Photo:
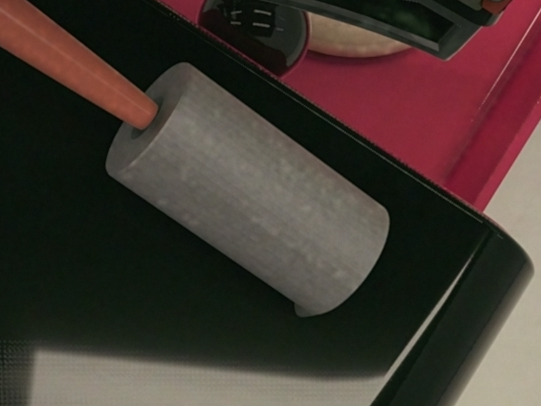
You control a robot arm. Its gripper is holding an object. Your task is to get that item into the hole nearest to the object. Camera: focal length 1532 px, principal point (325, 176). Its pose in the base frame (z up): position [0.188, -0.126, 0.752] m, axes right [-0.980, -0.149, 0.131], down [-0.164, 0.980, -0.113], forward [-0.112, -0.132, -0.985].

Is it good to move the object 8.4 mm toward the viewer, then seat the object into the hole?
Not yet. That move goes the wrong way. Shift the object 8.4 mm away from the viewer. Then push it straight in.
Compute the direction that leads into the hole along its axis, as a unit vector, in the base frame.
[-0.87, 0.38, -0.33]
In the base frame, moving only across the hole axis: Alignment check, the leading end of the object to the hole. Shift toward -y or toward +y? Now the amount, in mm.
-y, 1.9 mm
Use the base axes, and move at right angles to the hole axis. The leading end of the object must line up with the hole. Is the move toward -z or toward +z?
-z
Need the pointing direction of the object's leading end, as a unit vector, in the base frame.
[-0.87, 0.37, -0.32]
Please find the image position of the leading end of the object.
(152, 120)
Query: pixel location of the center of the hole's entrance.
(147, 117)
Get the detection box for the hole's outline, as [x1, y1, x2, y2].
[130, 95, 163, 139]
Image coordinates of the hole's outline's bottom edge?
(131, 139)
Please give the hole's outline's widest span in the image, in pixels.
53 px
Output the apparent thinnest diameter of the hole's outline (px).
14 px
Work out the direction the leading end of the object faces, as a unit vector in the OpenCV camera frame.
[0.76, 0.54, 0.36]
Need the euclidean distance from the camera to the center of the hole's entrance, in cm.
33.0 cm
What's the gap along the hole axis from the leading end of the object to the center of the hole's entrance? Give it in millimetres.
1.0 mm
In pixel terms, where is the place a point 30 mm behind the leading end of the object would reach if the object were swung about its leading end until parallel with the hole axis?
(35, 36)
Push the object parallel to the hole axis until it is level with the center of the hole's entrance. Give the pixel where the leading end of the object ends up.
(156, 122)
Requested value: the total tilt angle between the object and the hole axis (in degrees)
1°
